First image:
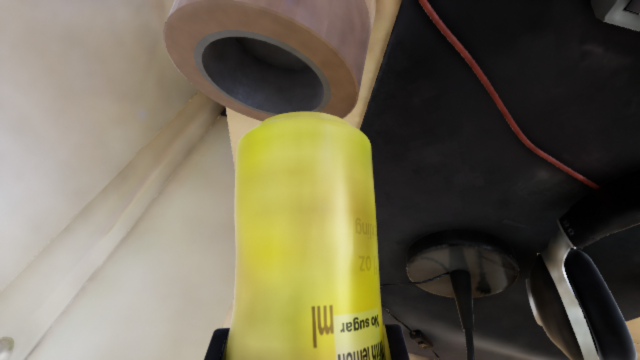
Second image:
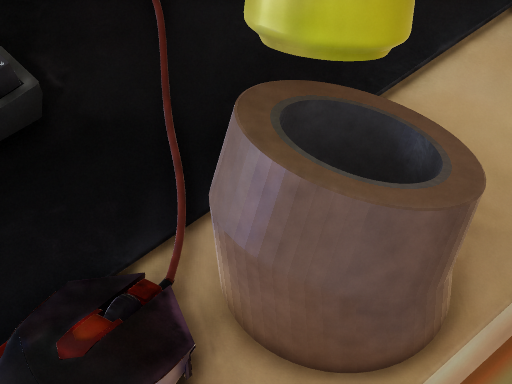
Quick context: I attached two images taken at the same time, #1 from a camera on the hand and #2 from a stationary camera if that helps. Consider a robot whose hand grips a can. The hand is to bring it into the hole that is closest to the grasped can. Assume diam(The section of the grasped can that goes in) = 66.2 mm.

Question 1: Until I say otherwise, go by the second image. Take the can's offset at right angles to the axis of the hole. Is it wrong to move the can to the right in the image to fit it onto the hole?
No
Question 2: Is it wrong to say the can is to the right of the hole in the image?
Yes
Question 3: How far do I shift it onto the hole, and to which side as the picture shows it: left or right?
25.8 mm to the right
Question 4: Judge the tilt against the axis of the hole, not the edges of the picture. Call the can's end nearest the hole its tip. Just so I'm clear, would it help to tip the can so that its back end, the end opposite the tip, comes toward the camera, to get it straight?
Yes
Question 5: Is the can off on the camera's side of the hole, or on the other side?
the other side
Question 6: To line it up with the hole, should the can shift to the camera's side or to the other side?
the camera's side
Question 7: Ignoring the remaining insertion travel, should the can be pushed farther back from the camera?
No.
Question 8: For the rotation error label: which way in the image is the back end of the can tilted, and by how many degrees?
Left, 10.5°
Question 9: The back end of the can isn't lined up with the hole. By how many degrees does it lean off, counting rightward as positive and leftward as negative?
-10.5°
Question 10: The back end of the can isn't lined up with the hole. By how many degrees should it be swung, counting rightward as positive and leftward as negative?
+10.5°
